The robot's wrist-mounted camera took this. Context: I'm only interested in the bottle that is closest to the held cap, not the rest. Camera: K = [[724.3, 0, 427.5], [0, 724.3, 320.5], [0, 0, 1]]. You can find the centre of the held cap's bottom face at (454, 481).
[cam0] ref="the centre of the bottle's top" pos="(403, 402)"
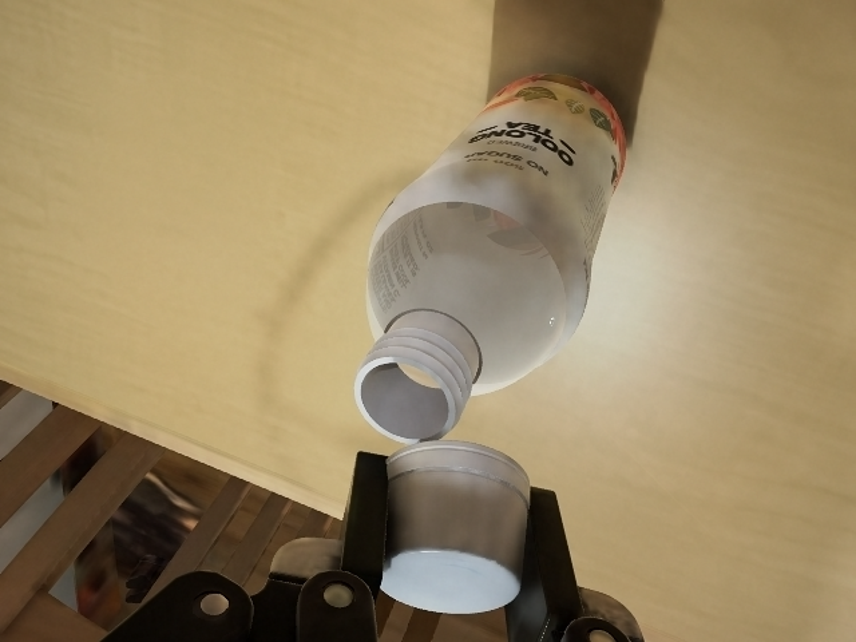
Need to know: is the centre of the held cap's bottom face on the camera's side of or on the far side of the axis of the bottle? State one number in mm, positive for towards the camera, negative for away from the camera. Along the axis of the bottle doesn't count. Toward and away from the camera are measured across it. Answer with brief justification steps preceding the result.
Leading end at (454, 481), bottle at (403, 402)
Gap along the axis ≈ 12.8 mm
Pushed straight on, it lands at (469, 444)
Its miss has a component of 8.4 px away from the camera
Scale that way ≈ 3.2 px/mm
Offset = 8.4 / 3.2 = 2.6 mm
Final answer: -2.6
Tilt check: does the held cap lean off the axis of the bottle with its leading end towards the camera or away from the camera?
towards
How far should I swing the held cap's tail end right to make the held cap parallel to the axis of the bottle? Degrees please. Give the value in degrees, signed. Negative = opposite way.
-16
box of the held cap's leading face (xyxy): [379, 438, 529, 518]
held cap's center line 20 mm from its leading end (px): (447, 569)
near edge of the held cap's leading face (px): (481, 443)
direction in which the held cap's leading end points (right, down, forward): [0.10, -0.72, 0.68]
